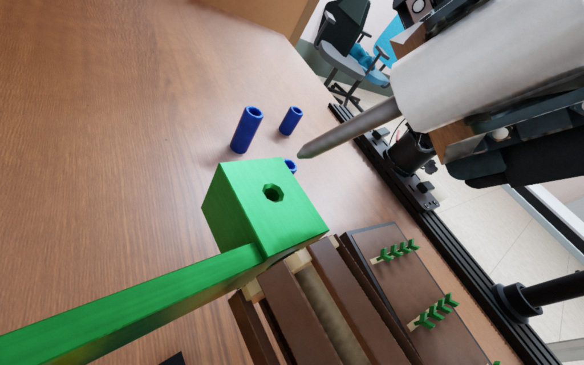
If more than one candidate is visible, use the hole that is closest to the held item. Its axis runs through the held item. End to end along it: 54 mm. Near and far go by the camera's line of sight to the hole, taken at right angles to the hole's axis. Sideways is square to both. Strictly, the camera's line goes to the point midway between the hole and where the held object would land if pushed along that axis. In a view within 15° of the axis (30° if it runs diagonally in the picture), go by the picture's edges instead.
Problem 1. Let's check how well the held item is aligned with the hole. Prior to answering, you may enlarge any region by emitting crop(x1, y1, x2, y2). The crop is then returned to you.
crop(220, 60, 420, 260)
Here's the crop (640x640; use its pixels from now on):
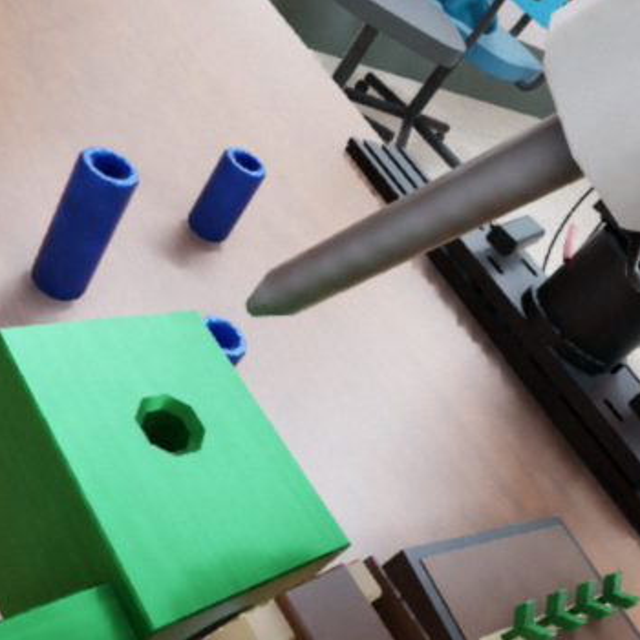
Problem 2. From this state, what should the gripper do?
Tilt the held item's top 21° to the left and 10° away from the viewer, pivoting on its lower end. Shift the held item 1.6 mm away from the viewer. Then slide it straight in.
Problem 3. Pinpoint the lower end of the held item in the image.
(250, 308)
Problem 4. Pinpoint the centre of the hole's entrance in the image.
(170, 424)
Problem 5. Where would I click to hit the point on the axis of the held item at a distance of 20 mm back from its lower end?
(436, 213)
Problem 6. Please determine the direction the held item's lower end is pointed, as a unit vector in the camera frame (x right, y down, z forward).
[-0.66, 0.27, 0.70]
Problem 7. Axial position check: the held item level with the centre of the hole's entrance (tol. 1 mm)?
no
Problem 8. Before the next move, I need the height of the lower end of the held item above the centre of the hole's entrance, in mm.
19.5
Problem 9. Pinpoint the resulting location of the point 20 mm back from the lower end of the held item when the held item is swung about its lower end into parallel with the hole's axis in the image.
(379, 125)
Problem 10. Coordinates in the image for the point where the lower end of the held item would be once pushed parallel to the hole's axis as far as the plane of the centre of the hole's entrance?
(163, 432)
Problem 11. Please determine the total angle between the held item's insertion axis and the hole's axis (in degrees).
23
